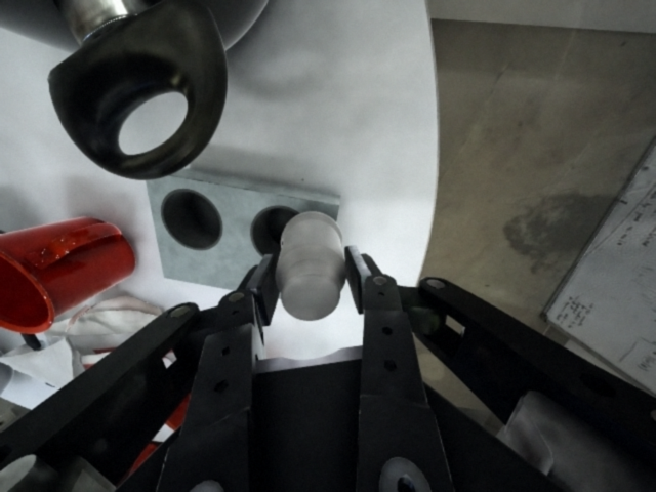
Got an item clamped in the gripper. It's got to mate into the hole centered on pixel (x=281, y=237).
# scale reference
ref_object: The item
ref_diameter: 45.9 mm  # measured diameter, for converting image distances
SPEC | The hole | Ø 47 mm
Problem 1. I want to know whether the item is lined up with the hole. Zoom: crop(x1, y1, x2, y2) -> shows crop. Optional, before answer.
crop(210, 170, 400, 360)
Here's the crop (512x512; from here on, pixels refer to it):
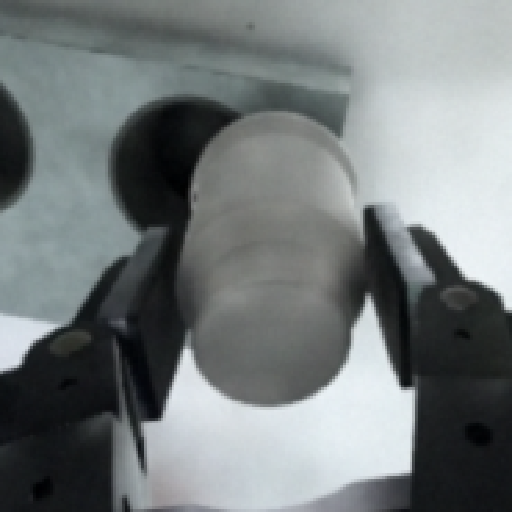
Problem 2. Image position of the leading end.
(275, 190)
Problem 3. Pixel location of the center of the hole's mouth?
(192, 182)
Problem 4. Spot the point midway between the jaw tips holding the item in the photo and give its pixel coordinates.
(275, 246)
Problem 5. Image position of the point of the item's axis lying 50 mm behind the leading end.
(277, 283)
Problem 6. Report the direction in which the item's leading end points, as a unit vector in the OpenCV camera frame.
[-0.08, -0.39, 0.92]
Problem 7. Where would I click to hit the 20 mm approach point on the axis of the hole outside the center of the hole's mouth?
(169, 208)
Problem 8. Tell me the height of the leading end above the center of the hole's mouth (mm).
5 mm
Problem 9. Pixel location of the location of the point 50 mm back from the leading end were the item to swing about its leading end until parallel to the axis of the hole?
(236, 281)
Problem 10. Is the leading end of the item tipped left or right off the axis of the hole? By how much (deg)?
left, 9°
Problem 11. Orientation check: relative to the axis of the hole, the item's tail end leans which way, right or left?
right
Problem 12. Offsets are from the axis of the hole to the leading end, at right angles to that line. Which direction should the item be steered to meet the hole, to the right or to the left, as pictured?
It should be steered to the left.
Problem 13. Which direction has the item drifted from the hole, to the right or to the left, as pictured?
It has drifted to the right.
